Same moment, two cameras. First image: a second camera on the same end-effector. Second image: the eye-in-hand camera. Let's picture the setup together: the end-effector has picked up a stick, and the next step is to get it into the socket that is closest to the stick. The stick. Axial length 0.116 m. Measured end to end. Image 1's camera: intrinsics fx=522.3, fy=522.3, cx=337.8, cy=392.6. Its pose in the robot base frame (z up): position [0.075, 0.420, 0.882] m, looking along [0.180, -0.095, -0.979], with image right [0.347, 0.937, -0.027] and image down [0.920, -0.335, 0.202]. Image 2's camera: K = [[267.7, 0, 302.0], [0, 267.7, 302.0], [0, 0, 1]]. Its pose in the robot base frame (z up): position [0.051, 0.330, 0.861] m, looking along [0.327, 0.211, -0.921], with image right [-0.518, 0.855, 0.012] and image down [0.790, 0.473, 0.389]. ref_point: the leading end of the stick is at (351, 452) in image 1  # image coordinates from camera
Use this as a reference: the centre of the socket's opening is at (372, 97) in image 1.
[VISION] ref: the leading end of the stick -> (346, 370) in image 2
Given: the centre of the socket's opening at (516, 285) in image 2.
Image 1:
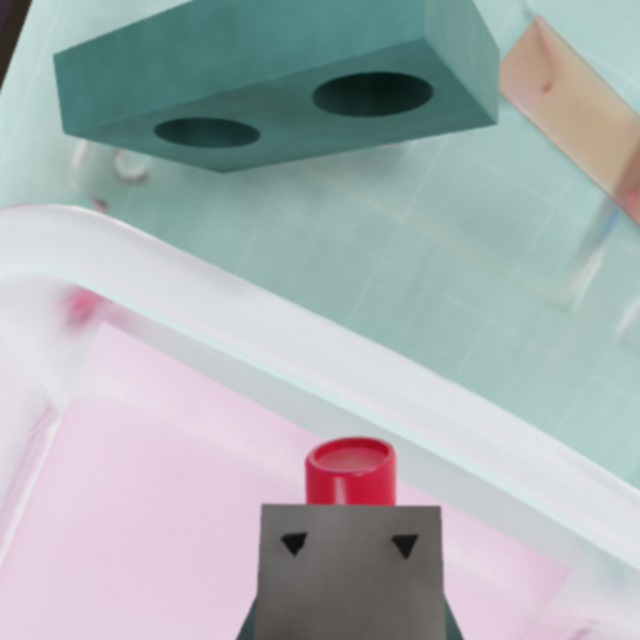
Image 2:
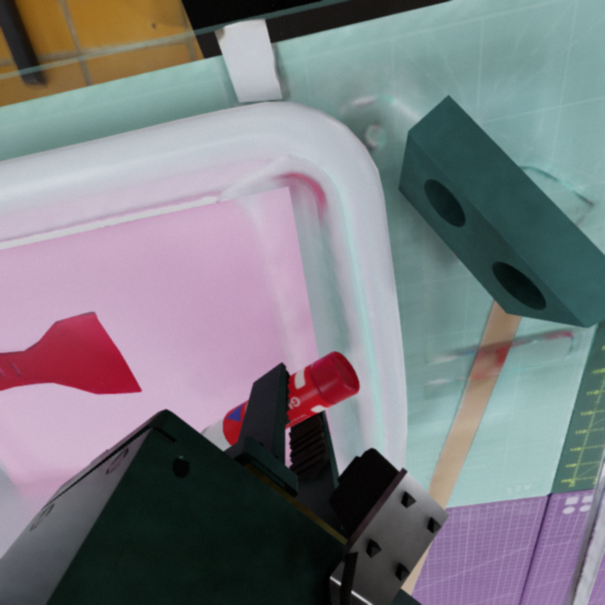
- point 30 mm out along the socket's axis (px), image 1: (375, 224)
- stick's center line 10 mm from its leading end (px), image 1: (352, 483)
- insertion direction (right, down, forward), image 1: [-0.04, -0.98, -0.20]
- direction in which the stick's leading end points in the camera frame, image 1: [-0.05, -0.96, -0.28]
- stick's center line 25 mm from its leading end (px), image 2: (313, 390)
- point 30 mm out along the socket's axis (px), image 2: (460, 322)
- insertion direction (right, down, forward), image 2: [0.76, -0.61, -0.25]
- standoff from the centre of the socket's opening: 94 mm
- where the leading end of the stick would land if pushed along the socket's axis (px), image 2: (497, 267)
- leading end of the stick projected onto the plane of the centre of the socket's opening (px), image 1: (337, 110)
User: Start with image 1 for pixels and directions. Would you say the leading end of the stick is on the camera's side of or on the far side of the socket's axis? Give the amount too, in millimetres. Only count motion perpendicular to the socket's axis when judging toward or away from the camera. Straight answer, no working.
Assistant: 8 mm to the far side
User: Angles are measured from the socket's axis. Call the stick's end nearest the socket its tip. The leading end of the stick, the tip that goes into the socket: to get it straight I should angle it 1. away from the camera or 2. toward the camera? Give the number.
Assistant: 1
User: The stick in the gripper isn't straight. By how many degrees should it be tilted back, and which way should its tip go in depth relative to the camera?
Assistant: 5°, tip away from the camera
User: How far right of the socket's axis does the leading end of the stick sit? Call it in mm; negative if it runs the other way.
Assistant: -9
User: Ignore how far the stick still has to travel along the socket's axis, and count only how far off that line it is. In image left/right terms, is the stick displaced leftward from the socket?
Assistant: Yes
